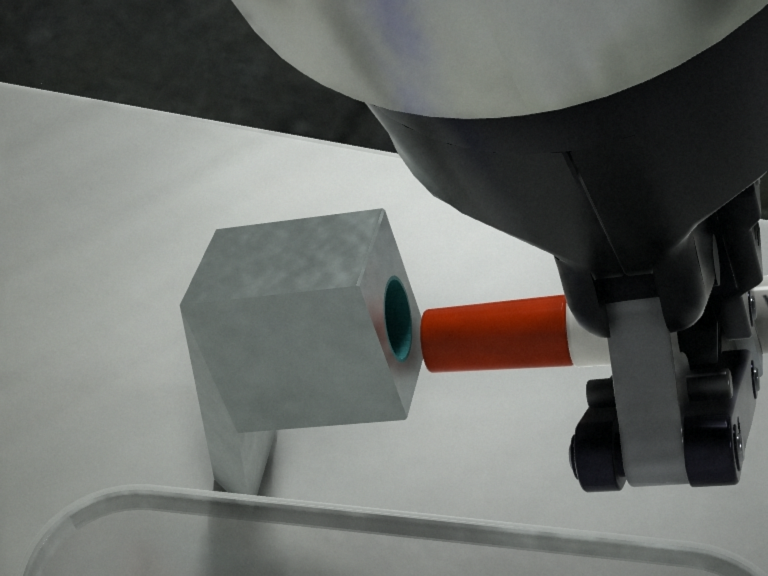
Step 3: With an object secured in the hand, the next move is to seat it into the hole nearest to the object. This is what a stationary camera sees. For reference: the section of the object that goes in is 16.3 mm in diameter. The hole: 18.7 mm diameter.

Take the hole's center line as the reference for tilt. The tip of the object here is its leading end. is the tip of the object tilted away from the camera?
no
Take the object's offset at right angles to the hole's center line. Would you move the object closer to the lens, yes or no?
Yes
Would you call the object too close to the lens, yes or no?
No
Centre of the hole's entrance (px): (398, 318)
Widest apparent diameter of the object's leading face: 64 px
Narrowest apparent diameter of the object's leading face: 15 px
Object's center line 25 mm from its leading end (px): (529, 333)
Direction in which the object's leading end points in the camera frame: [-0.96, 0.09, 0.27]
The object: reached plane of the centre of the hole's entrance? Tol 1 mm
No
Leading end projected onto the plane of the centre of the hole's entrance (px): (413, 342)
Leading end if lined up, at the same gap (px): (412, 317)
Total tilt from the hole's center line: 3°
